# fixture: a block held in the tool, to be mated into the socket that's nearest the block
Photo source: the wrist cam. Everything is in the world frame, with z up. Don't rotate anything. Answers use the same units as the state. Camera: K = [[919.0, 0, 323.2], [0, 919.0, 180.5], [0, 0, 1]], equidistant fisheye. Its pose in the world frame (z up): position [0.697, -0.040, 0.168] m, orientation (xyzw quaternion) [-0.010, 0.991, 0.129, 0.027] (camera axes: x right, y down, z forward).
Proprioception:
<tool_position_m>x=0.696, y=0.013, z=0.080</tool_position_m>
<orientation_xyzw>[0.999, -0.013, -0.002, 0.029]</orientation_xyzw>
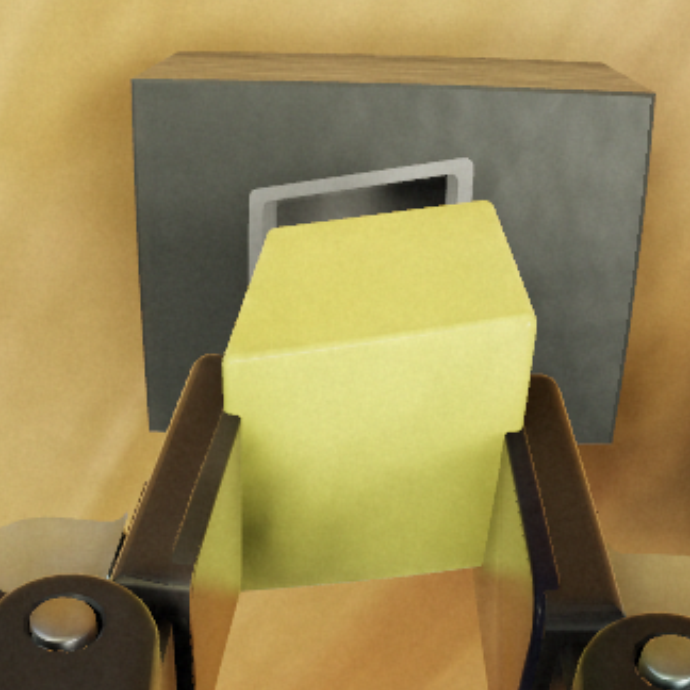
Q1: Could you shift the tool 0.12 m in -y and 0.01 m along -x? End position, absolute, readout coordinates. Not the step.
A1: x=0.686, y=-0.107, z=0.080
